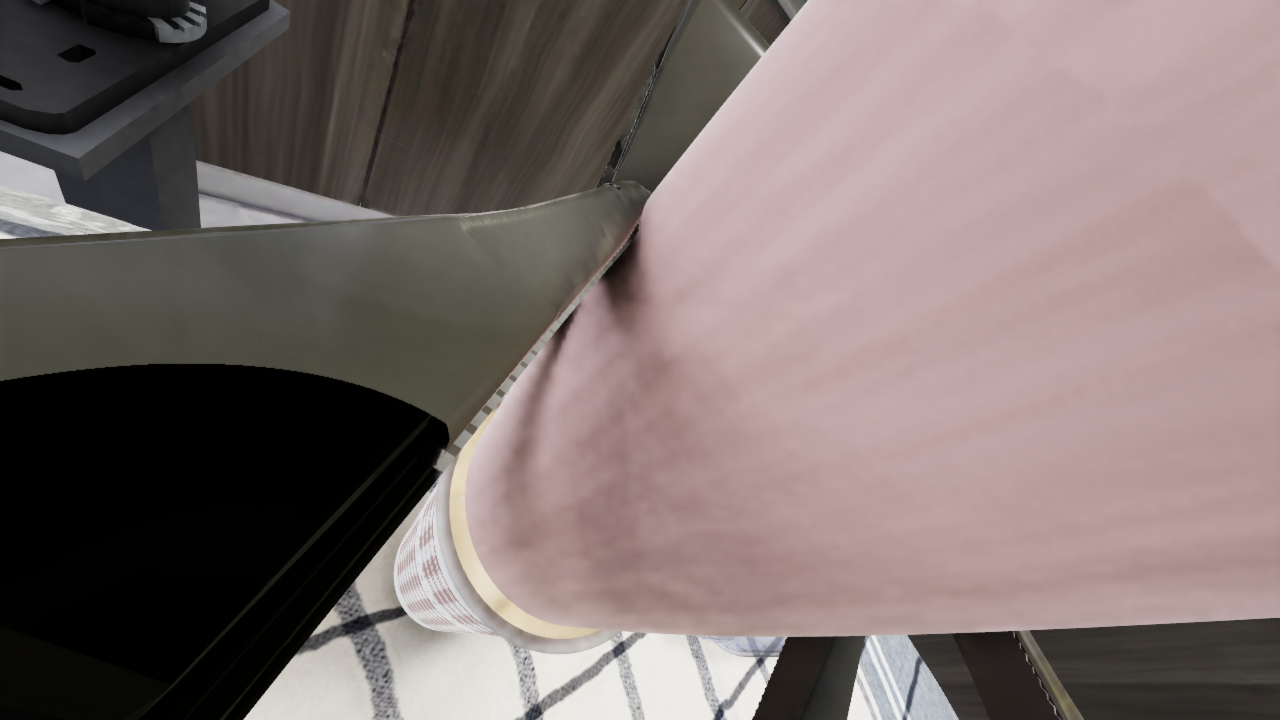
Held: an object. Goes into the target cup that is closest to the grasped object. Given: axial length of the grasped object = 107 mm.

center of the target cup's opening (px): (574, 495)
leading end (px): (575, 494)
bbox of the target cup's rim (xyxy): [449, 390, 662, 640]
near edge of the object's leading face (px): (472, 553)
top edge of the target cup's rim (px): (524, 393)
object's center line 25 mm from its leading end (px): (633, 462)
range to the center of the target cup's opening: 12.1 cm
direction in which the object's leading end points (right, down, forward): [-0.63, 0.50, 0.59]
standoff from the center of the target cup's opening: 8 mm
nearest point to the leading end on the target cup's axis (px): (589, 486)
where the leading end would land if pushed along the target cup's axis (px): (560, 503)
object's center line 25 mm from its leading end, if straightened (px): (632, 462)
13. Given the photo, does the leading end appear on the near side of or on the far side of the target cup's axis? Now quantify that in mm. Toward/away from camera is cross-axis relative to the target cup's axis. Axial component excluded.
near side, 5 mm
